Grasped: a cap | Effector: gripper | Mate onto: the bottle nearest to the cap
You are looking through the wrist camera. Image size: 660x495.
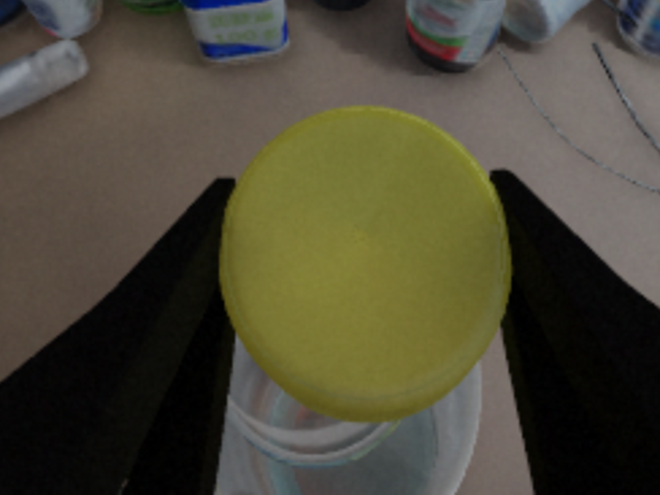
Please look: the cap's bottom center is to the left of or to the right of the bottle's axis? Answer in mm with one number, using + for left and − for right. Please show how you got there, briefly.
Bottom at (364,268), bottle at (304,299)
Gap along the axis ≈ 7.8 mm
Pushed straight on, it lands at (366,282)
Its miss has a component of 63.9 px right
Scale that way ≈ 5.94 px/mm
Offset = 63.9 / 5.94 = 10.8 mm
=> -10.8

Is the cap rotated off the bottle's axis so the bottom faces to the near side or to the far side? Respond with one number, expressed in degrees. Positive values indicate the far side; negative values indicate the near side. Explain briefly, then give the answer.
If it were straight, the cap would be seen about 16° from end-on
It's seen about 14° from end-on
Its top leans 16 - 14 = 2° to the near side, so its bottom points to the far side
=> 2
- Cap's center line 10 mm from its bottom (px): (364,250)
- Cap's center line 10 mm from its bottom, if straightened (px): (362,247)
